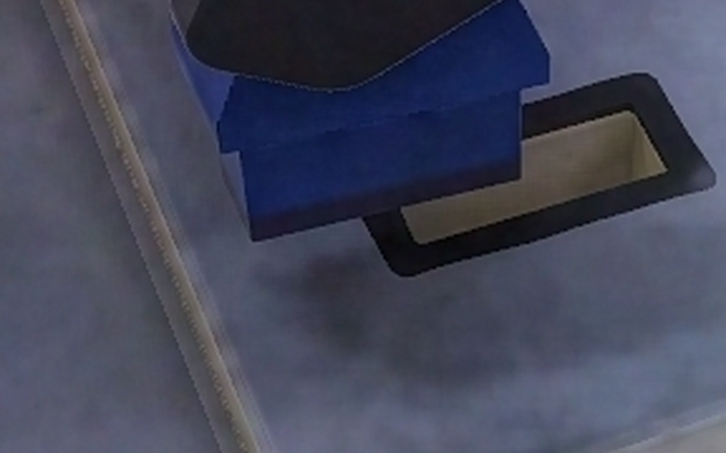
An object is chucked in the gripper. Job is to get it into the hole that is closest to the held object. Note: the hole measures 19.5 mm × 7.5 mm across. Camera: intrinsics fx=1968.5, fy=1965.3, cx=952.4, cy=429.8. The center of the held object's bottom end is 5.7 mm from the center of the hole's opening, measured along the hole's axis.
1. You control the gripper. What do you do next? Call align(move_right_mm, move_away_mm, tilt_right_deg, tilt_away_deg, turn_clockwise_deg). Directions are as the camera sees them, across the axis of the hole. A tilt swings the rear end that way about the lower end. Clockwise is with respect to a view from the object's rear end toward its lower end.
align(10.5, 4.7, -3, -6, 0)
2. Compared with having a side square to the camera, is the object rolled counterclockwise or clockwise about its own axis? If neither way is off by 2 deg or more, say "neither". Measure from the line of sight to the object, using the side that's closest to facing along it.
Counterclockwise
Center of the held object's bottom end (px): (374, 177)
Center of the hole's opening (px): (528, 170)
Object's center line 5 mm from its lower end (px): (370, 122)
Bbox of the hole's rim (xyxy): [379, 100, 673, 246]
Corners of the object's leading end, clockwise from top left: (221, 176), (486, 117), (521, 179), (252, 243)
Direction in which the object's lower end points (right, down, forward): [-0.17, 0.63, 0.75]
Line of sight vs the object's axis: 46 deg
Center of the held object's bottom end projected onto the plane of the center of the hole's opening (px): (382, 231)
